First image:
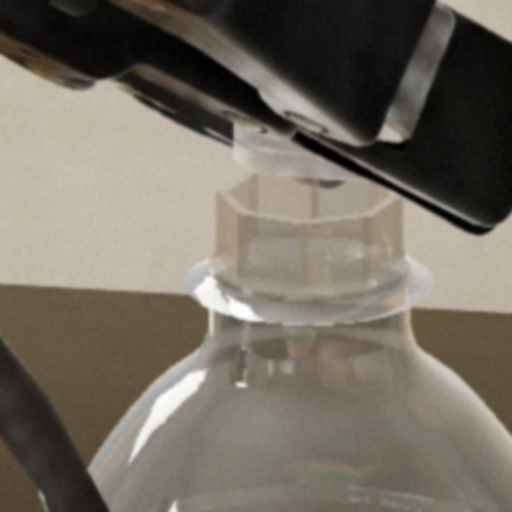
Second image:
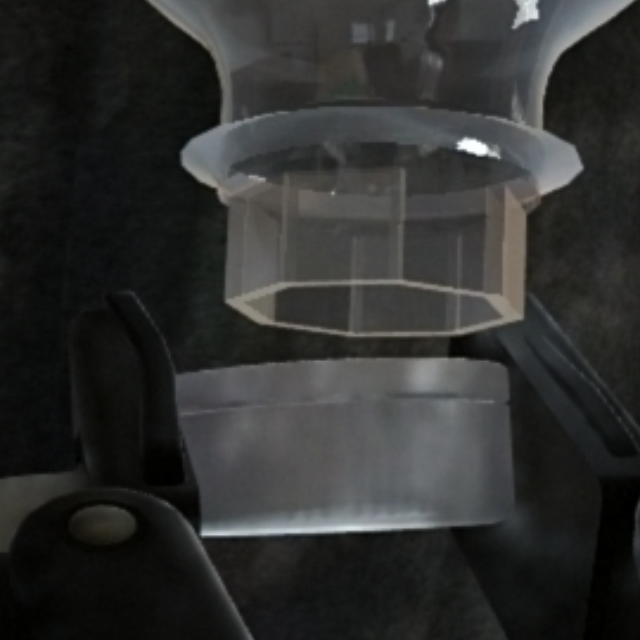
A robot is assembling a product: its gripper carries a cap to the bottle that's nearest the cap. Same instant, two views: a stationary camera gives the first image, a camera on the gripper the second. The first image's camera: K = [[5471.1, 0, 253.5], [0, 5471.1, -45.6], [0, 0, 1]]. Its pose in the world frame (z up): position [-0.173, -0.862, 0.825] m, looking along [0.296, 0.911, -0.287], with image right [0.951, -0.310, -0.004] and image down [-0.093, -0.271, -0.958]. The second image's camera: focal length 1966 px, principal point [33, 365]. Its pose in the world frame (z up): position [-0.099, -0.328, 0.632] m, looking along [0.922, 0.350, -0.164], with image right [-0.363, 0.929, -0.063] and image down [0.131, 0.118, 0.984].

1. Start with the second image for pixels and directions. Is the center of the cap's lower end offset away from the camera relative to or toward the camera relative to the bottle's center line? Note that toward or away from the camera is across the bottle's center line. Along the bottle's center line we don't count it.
Away
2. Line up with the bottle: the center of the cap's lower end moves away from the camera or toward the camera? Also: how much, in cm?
0.3 cm toward
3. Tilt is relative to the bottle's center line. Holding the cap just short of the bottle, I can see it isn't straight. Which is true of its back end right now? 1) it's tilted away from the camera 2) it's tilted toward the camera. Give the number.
1
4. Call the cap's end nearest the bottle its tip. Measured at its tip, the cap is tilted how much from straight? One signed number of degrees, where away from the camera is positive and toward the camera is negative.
-4°
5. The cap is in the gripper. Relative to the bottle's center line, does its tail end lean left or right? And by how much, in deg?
5 deg right
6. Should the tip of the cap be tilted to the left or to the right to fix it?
The tip should be tilted to the right.
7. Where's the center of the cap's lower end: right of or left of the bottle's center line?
Left
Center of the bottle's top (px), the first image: [309, 192]
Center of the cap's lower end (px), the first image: [348, 155]
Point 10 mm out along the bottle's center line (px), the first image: [308, 116]
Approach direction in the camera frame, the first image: [0.00, 0.96, 0.29]
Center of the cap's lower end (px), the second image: [324, 377]
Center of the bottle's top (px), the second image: [374, 310]
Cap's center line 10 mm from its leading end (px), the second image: [330, 502]
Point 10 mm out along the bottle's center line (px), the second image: [370, 436]
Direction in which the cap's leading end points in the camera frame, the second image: [-0.04, -0.99, 0.10]
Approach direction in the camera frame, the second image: [0.06, -0.98, 0.16]
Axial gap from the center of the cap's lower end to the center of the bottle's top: 0.5 cm
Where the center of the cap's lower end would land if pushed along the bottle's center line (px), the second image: [326, 317]
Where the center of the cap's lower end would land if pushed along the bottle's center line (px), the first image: [348, 192]
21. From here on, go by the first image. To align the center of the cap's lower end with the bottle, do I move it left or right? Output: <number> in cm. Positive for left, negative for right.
+0.5
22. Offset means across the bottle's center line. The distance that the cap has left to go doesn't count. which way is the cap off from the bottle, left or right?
right
